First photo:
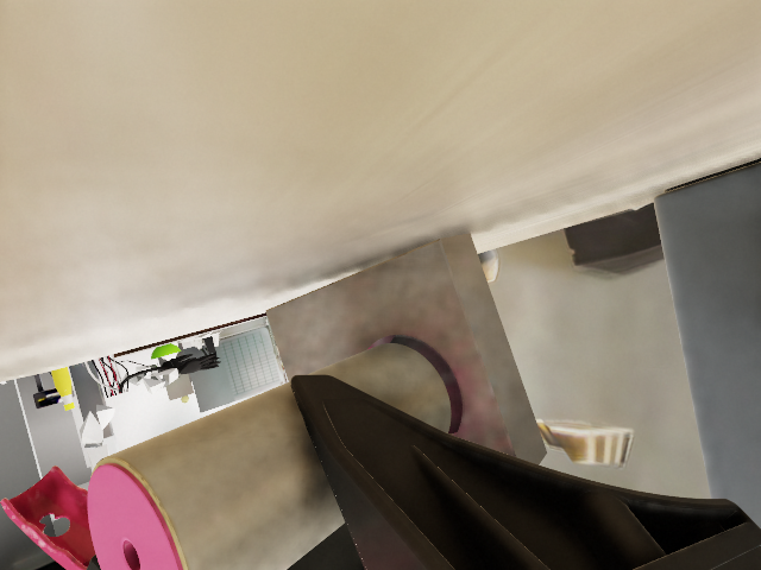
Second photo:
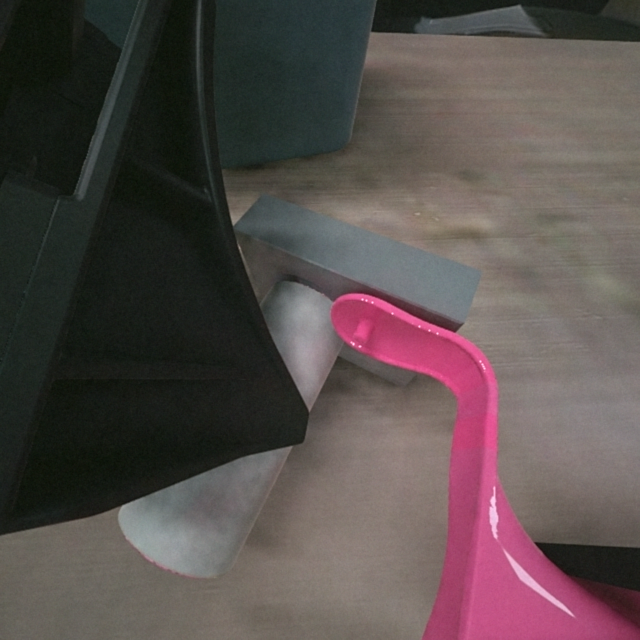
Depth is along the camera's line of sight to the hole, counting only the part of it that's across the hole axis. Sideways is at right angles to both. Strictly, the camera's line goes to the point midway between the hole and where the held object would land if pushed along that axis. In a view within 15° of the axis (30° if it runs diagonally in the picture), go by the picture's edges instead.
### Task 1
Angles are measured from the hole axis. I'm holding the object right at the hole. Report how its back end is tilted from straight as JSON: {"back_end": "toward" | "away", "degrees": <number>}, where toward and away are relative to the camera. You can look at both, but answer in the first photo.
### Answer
{"back_end": "away", "degrees": 2}

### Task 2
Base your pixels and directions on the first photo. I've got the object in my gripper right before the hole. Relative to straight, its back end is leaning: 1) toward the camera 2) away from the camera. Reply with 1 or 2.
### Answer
2

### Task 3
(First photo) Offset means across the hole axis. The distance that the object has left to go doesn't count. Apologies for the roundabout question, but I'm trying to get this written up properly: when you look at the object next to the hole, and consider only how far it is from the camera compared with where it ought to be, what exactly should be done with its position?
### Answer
Move it closer to the camera

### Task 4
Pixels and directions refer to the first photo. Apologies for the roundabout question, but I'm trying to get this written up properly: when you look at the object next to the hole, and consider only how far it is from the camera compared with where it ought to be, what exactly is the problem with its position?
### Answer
It's too far from the camera
